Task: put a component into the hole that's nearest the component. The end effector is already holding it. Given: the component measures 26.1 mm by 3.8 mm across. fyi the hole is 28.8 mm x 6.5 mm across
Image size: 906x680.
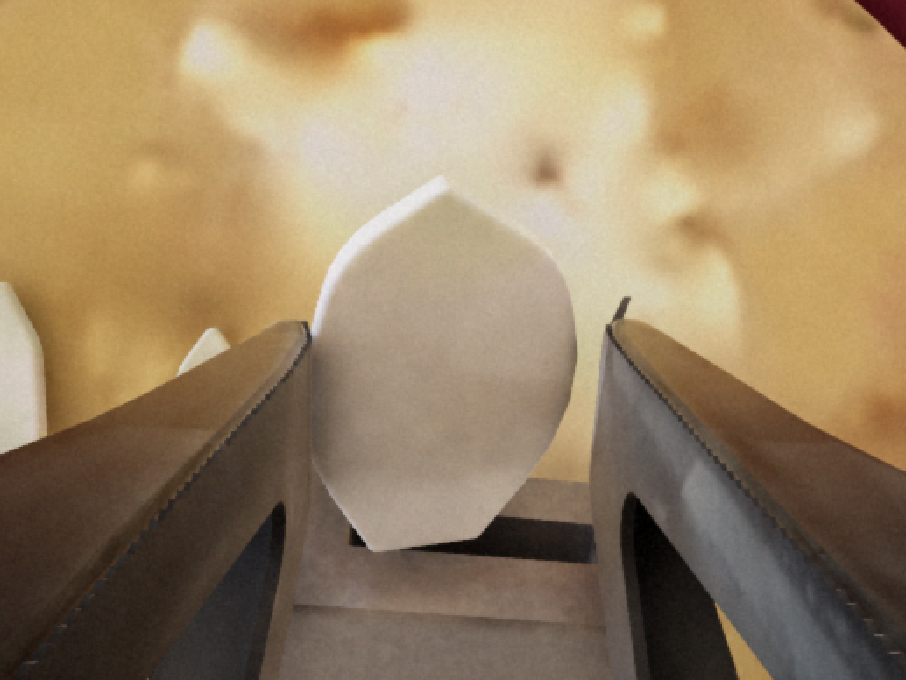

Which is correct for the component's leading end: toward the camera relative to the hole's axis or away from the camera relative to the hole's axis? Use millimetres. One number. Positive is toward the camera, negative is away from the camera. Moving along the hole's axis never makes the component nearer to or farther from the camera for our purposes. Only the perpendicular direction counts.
6

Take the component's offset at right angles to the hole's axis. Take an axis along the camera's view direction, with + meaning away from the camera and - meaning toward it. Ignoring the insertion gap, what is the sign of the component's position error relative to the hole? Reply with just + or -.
-

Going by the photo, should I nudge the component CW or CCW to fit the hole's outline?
Nudge it 10.1° CW.

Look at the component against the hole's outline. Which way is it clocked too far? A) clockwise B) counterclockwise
B

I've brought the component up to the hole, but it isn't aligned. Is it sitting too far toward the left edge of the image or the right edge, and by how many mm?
The left edge, 6 mm

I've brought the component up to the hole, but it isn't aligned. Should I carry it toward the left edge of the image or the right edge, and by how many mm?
The right edge, 6 mm

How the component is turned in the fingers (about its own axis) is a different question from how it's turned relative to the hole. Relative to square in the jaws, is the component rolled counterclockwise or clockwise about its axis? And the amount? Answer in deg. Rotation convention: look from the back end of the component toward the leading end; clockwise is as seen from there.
counterclockwise, 9.7 degrees

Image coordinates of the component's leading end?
(420, 540)

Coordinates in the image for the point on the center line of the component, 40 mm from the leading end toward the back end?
(457, 196)

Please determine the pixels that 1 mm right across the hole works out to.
8.8

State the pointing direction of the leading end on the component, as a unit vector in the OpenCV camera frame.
[-0.13, 0.88, 0.46]

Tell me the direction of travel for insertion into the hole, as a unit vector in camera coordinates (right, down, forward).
[-0.14, 0.87, 0.47]

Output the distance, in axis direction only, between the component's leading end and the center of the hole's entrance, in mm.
4 mm

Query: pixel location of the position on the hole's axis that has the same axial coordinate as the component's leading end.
(479, 508)

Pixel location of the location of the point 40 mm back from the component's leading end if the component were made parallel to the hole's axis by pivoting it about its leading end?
(459, 198)

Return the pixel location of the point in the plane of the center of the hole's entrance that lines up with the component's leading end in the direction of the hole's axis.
(416, 566)

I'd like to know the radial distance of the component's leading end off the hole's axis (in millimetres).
8 mm
